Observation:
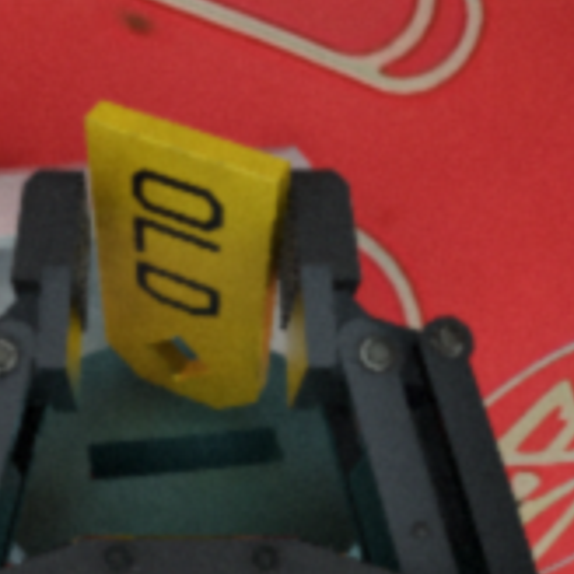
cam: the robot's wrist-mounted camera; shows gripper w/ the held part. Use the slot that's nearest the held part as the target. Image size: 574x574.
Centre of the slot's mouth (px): (185, 453)
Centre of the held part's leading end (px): (184, 384)
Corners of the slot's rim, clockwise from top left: (87, 444), (273, 426), (284, 461), (90, 480)
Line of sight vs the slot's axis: 45°
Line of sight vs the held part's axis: 35°
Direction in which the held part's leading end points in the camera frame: [-0.04, 0.70, 0.71]
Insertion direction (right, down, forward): [-0.03, 0.86, 0.52]
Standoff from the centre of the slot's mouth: 4.3 mm
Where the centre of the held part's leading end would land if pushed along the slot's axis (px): (184, 401)
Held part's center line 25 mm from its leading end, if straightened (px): (184, 272)
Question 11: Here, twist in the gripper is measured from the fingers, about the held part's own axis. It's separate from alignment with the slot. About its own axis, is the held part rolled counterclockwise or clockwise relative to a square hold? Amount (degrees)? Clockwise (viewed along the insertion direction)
27° clockwise
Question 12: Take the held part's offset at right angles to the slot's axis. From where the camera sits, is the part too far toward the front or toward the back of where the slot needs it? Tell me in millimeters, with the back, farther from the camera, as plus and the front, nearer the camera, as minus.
+13.9 mm
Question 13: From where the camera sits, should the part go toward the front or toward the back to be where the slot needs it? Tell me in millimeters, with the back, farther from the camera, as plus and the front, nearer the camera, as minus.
-13.9 mm
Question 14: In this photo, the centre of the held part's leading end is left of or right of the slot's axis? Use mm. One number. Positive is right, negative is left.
-0.1
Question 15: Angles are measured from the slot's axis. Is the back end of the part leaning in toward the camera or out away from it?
toward
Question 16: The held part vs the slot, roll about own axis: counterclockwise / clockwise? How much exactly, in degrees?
35° clockwise
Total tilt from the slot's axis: 14°
